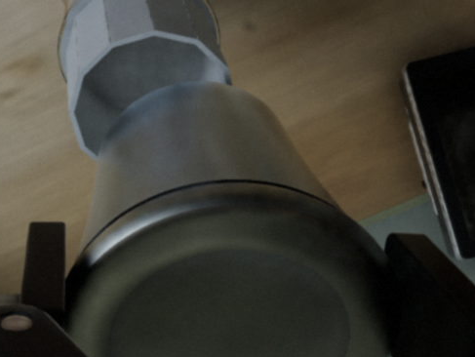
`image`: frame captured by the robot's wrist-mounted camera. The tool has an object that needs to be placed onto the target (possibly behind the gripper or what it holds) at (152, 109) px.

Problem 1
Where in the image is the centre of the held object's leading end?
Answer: x=192, y=166
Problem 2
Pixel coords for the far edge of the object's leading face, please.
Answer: x=211, y=240
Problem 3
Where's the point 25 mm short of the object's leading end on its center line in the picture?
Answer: x=204, y=225
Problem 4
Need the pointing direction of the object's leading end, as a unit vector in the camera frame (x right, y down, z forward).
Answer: [0.04, -0.55, 0.84]
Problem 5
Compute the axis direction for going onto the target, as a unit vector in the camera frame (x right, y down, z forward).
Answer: [0.00, -0.52, 0.85]
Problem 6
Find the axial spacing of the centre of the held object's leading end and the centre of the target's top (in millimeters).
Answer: 9.7
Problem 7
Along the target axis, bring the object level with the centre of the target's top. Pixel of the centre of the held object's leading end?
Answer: x=187, y=148
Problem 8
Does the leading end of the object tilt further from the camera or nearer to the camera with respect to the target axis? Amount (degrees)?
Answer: 0.9° nearer
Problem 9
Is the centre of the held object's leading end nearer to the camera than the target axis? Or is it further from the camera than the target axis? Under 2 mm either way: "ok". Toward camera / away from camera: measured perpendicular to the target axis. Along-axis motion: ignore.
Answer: Further
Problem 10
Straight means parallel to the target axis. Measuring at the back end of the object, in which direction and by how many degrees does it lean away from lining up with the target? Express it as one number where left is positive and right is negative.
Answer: +2.5°
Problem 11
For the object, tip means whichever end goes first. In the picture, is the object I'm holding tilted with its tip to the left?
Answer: No
